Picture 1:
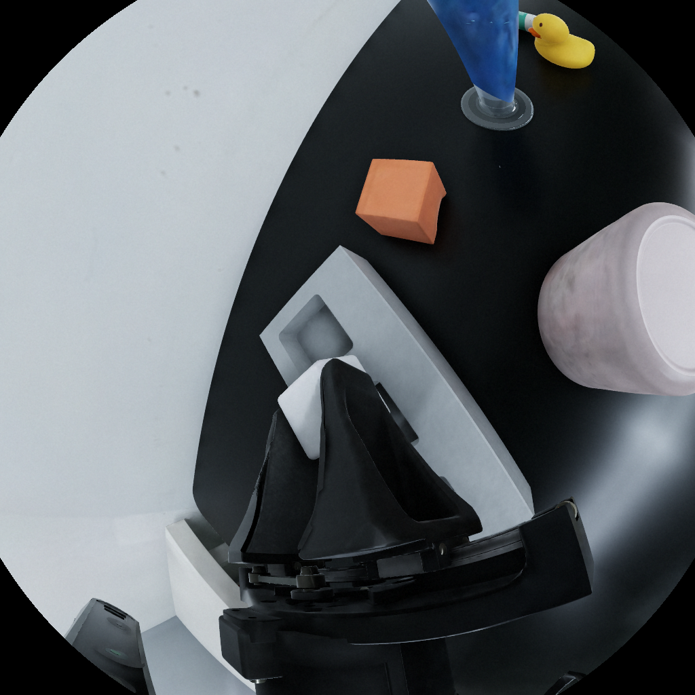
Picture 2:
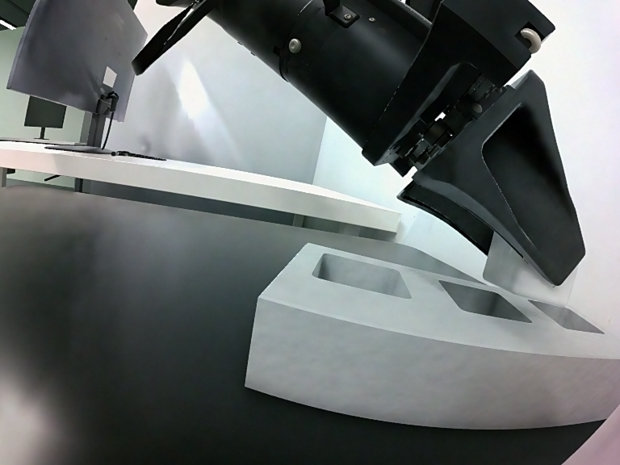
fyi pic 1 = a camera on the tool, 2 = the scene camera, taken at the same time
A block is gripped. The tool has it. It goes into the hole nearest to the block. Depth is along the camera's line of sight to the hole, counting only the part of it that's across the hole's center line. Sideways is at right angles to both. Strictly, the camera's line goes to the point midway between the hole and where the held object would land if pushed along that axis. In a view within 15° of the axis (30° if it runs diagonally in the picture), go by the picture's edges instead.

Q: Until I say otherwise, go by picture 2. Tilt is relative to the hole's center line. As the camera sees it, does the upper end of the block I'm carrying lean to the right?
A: No
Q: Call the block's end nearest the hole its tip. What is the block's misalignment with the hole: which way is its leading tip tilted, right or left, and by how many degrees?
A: Right, 2 degrees
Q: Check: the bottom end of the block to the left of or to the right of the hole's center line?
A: Right
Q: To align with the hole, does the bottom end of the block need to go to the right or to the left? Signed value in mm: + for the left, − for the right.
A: 16.2
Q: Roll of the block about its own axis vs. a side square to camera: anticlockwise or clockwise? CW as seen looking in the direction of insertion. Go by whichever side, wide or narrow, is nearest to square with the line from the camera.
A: Anticlockwise
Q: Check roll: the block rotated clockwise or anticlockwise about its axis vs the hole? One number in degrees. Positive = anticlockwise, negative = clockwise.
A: -2
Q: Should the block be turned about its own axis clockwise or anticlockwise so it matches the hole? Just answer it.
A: Anticlockwise
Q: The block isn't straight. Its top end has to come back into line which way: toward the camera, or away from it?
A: toward
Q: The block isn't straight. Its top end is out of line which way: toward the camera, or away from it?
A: away
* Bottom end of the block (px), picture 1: (350, 400)
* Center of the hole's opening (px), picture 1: (370, 429)
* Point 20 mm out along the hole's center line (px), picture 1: (351, 442)
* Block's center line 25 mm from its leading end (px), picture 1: (315, 413)
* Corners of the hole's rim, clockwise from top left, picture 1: (326, 417), (377, 377), (421, 441), (363, 474)
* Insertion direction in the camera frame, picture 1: [0.49, -0.02, 0.87]
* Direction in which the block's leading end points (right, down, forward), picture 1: [0.58, -0.06, 0.81]
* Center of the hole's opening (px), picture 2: (483, 300)
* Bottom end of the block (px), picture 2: (521, 294)
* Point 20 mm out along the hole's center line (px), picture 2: (497, 256)
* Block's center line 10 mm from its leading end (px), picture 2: (528, 272)
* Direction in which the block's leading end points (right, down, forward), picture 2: [-0.25, 0.96, 0.08]
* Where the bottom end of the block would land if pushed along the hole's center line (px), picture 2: (515, 309)
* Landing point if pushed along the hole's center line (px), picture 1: (358, 397)
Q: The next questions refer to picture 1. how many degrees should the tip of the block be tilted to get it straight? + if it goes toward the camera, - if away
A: -6°
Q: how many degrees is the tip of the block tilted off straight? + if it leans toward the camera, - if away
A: +6°
